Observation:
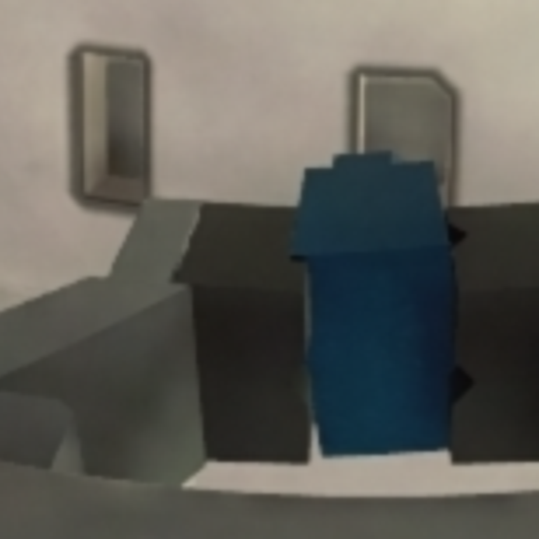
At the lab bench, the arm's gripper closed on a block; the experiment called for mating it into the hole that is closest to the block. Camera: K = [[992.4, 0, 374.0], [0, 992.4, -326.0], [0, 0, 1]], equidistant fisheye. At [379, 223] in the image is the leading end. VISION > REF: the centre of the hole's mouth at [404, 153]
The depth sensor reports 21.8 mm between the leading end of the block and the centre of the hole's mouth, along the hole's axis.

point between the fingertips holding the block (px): [379, 265]
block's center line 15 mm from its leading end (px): [381, 295]
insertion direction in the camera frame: [0.06, 0.18, 0.98]

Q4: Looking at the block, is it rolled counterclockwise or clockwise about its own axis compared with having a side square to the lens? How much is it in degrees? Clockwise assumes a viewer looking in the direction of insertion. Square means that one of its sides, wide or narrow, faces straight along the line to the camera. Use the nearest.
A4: 4° counterclockwise

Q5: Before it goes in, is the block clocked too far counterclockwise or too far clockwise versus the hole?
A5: counterclockwise

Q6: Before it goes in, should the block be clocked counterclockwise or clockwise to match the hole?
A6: clockwise

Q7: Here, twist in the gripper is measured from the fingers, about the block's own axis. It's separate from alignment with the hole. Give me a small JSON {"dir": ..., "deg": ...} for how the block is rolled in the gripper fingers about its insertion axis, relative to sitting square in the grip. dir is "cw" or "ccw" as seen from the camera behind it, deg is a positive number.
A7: {"dir": "ccw", "deg": 5}

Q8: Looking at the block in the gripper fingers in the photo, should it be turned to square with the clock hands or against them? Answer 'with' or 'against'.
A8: with

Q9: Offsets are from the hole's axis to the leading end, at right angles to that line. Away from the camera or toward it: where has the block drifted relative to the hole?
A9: Away from it

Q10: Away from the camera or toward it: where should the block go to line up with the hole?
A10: Toward it

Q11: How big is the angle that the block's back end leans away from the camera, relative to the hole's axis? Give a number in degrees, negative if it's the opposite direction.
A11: 5

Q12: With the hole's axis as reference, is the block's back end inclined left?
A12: no
